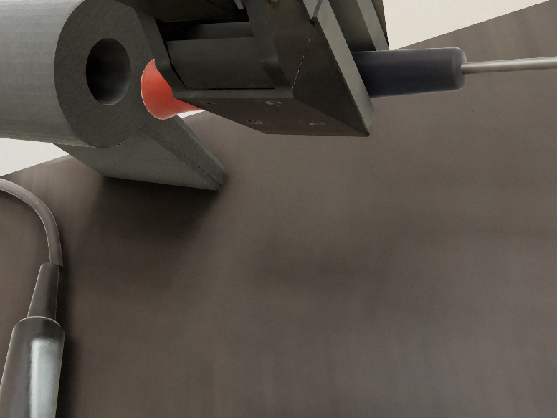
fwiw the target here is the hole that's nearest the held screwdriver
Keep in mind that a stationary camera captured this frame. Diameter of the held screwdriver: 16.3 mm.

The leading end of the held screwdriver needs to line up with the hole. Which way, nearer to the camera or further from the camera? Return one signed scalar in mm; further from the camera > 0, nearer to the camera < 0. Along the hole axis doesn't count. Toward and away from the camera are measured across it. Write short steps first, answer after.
Leading end at [159, 88], hole at [109, 71]
Gap along the axis ≈ 18.2 mm
Pushed straight in, it lands at [107, 86]
Its miss has a component of 1.3 px nearer to the camera
Scale that way ≈ 2.43 px/mm
Offset = 1.3 / 2.43 = 0.5 mm
=> 0.5
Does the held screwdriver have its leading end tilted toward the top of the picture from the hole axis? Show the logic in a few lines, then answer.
Leading end at [159, 88]
50 mm back along its center line: [330, 77]
If it were straight, that would be at [331, 95]
The difference has a component of 18.3 px toward the top of the picture
At about 4.41 px/mm, that's 18.3 / 4.41 = 4.1 mm
Its back end leans asin(4.1 / 50) = 5° that way, so its leading end points toward the bottom of the picture
=> no
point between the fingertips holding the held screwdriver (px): [323, 88]
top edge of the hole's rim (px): [109, 37]
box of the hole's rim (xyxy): [85, 37, 130, 105]
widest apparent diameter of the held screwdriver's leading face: 62 px
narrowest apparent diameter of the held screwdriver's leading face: 38 px
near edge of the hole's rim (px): [85, 70]
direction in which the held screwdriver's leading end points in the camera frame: [-0.83, -0.01, 0.56]
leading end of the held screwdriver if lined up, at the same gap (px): [160, 73]
